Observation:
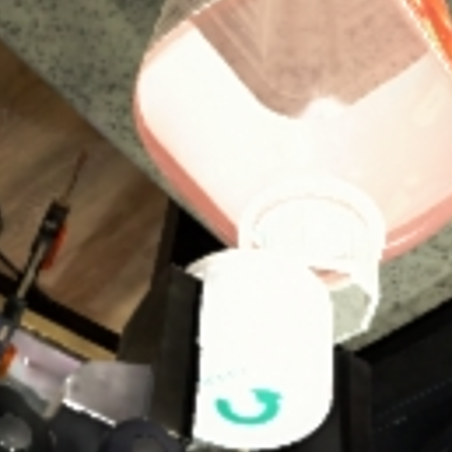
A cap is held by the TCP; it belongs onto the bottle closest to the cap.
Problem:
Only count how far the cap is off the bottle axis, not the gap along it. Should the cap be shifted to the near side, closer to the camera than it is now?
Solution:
No
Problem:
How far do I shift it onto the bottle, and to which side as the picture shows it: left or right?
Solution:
13 mm to the right
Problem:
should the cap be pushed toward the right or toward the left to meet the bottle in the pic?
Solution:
toward the right
